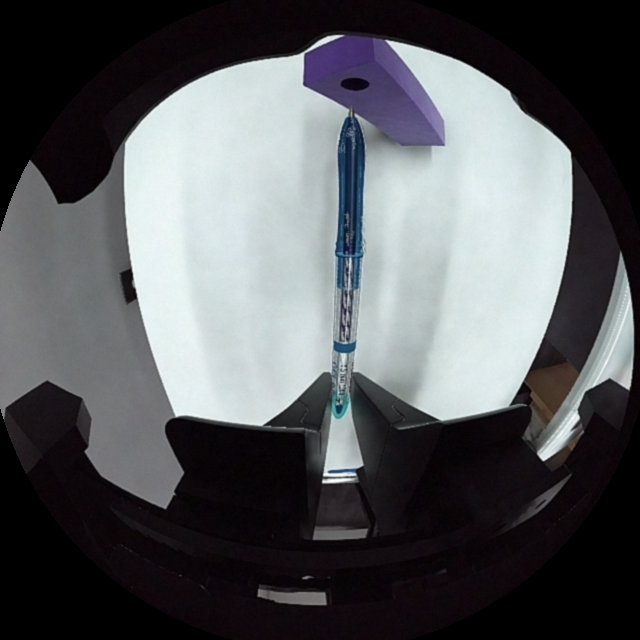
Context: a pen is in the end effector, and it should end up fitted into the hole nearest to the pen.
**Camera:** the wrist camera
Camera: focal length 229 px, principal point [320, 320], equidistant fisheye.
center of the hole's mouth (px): [355, 84]
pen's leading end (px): [351, 105]
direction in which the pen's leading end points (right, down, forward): [0.00, -0.89, -0.45]
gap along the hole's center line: 13 mm
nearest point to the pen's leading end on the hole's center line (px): [355, 111]
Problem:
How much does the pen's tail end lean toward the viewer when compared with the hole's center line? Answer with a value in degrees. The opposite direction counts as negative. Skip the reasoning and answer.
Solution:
-1
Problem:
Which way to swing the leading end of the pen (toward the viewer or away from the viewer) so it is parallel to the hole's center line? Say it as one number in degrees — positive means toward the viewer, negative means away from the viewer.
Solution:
-1
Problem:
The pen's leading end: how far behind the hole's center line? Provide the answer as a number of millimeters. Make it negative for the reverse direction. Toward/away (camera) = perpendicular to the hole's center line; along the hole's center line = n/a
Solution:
-4
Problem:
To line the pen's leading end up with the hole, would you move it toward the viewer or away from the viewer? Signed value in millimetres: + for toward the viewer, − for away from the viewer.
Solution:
-4
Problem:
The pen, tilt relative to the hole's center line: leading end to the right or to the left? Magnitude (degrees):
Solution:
0 deg
